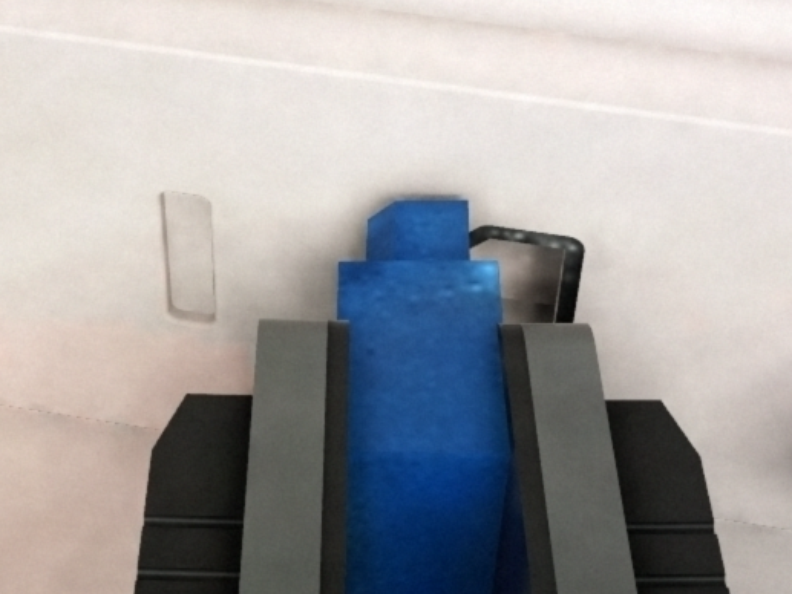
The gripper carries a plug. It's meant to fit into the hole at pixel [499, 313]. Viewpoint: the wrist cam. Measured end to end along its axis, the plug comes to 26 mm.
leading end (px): (413, 270)
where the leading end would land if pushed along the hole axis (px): (418, 247)

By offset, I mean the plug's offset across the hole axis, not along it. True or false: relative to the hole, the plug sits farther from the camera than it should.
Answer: False

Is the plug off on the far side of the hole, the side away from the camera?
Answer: No

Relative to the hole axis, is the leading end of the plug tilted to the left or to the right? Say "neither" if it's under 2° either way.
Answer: left

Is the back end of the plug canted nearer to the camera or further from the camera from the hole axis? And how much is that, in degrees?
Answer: nearer, 1°

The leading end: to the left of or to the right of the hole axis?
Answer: left

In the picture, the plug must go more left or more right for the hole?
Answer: More right
